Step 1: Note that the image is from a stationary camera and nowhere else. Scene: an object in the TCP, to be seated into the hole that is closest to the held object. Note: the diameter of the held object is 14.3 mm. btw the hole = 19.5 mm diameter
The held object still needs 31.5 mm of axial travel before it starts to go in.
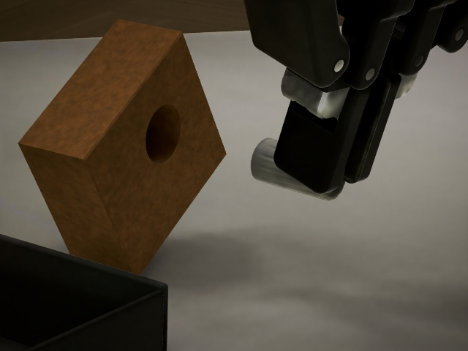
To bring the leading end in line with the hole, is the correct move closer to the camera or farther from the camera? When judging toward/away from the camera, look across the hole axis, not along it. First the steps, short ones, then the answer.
Leading end at (264, 159), hole at (163, 133)
Gap along the axis ≈ 31.5 mm
Pushed straight in, it lands at (183, 140)
Its miss has a component of 20.7 px farther from the camera
Scale that way ≈ 1.68 px/mm
Offset = 20.7 / 1.68 = 12.3 mm
=> closer
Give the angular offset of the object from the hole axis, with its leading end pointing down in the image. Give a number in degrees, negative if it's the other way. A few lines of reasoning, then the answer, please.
Leading end at (264, 159)
10 mm back along its center line: (288, 166)
If it were straight, that would be at (290, 165)
The difference has a component of 1.6 px down in the image
At about 3.17 px/mm, that's 1.6 / 3.17 = 0.5 mm
Its back end leans asin(0.5 / 10) = 3° that way, so its leading end points up in the image
=> -3
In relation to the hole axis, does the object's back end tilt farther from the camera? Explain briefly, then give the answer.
If it were straight, the object would be seen about 60° from end-on
It's seen about 54° from end-on
Its back end leans 60 - 54 = 6° closer to the camera, so its leading end points farther from the camera
=> no
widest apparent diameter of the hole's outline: 60 px
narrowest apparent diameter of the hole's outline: 33 px
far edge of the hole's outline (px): (179, 137)
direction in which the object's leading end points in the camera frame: [-0.77, -0.24, 0.60]
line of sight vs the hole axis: 57 degrees
